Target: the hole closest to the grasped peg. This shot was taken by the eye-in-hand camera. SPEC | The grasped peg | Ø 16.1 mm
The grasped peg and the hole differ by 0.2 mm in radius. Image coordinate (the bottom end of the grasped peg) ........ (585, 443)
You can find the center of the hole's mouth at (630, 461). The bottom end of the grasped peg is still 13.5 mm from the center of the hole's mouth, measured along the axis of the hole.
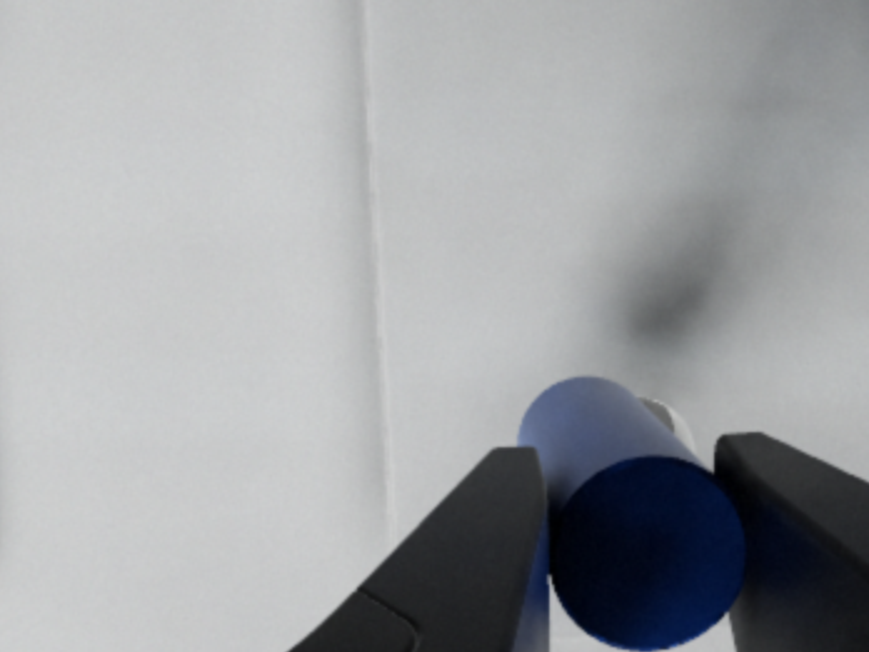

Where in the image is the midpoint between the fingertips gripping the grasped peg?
(611, 497)
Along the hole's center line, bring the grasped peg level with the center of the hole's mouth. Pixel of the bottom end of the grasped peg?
(573, 421)
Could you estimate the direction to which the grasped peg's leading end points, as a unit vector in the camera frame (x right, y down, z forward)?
[0.00, -0.08, 1.00]
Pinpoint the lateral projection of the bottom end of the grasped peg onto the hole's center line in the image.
(647, 486)
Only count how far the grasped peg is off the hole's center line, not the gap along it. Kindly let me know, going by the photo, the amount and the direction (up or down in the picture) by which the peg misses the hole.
Up, 5.3 mm
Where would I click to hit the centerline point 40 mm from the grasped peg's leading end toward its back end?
(634, 527)
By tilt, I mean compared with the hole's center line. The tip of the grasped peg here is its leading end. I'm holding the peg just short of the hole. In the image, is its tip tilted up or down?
Down
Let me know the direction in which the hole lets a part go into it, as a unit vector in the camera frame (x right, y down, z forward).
[0.00, -0.11, 0.99]
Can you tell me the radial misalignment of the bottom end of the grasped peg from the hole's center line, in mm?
9.1 mm
